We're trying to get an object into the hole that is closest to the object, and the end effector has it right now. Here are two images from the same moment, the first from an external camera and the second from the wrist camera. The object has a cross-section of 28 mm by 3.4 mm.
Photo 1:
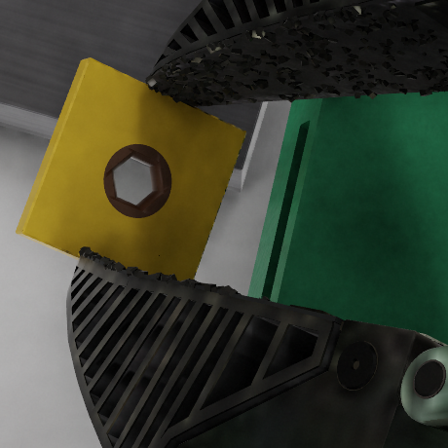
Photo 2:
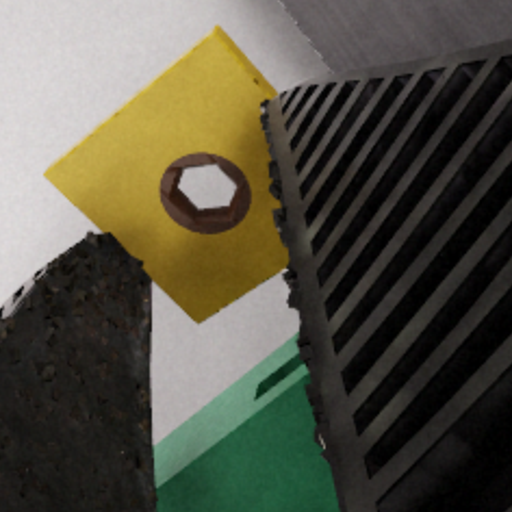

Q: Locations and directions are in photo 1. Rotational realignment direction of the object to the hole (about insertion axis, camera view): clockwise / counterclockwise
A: counterclockwise
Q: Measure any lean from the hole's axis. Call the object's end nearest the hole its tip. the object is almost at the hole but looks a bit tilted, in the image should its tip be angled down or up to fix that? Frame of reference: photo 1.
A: its tip should be angled up.
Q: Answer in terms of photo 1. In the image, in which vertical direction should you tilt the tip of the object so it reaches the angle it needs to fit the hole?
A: Up
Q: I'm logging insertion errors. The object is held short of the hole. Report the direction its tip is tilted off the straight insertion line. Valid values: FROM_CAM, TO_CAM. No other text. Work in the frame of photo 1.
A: FROM_CAM
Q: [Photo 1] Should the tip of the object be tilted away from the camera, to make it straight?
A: No
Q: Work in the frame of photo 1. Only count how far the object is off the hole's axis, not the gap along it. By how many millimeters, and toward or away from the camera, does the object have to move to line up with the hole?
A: 5.5 mm toward the camera.
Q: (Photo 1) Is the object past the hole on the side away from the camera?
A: Yes
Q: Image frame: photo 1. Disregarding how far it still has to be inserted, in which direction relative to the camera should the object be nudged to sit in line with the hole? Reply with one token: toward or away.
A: toward
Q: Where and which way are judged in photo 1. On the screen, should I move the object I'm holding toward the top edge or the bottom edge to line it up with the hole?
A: top
